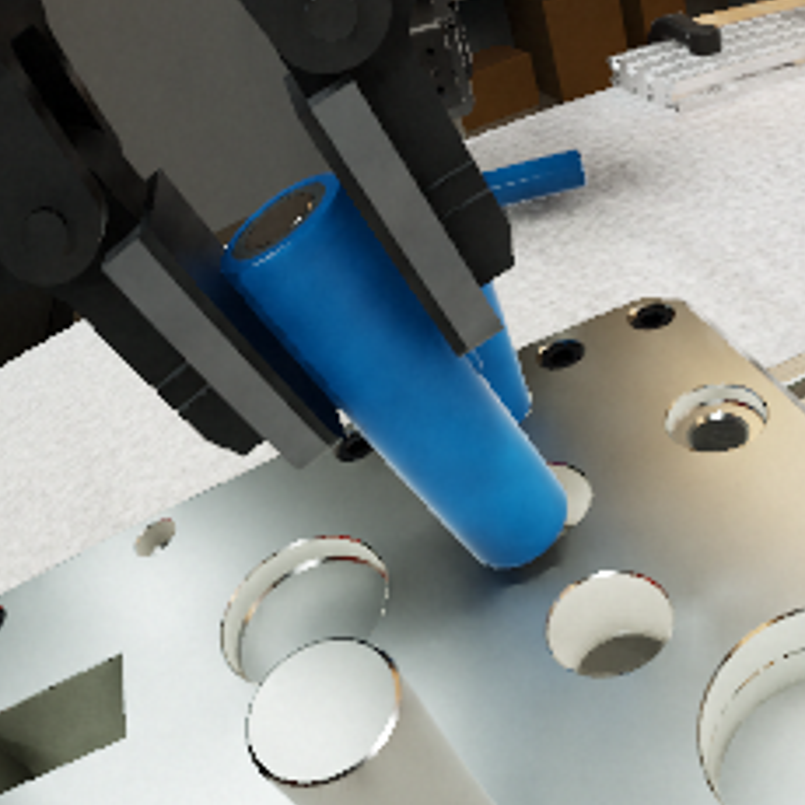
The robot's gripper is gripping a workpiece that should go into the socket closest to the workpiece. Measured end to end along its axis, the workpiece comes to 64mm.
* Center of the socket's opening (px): (536, 501)
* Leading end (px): (519, 522)
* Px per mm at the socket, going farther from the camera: 4.0
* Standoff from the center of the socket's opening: 3.3 mm
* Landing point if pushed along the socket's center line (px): (524, 535)
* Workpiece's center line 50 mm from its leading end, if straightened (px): (424, 252)
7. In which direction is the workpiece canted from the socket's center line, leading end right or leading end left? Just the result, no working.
Right
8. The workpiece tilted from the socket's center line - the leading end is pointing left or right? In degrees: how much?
Right, 14°
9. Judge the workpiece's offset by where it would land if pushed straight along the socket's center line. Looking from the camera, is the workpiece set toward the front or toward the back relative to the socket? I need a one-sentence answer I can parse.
It is set toward the front.
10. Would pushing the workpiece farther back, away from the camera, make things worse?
No
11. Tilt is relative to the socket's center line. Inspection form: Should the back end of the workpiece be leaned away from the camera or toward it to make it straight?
The back end should be leaned 2° away from the camera.
